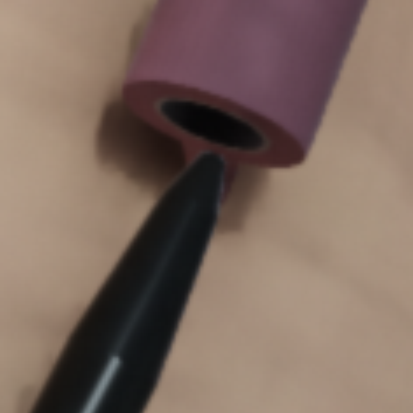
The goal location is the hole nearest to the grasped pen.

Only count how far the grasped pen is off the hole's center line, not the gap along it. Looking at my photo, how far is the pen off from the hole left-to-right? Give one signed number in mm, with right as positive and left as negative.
+1.2 mm
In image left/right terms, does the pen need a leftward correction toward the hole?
Yes
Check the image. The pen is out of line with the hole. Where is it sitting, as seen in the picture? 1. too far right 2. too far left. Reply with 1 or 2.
1
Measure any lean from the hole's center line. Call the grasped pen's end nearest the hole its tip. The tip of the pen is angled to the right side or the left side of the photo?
It is angled to the right side.
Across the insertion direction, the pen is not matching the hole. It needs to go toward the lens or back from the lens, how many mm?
Back from the lens, 7.9 mm.
